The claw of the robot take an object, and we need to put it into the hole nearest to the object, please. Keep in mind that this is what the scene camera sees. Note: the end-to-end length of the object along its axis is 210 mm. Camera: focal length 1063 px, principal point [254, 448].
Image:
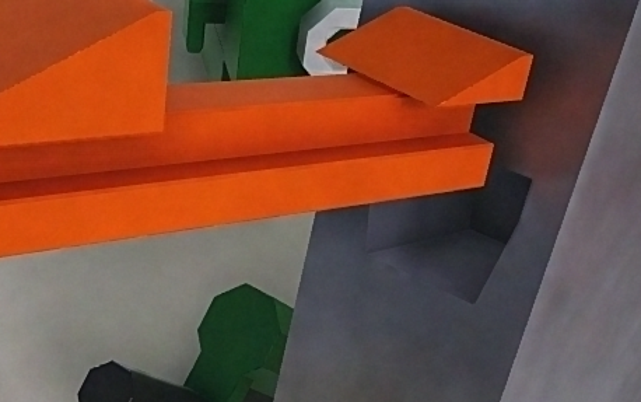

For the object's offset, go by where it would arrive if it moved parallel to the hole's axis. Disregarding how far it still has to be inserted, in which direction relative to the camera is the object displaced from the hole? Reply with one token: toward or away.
toward
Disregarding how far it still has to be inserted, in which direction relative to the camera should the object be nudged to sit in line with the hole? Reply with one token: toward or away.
away
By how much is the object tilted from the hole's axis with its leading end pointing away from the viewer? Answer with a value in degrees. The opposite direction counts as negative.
-13
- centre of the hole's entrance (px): [435, 215]
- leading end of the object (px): [451, 98]
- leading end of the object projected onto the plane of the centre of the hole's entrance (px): [470, 97]
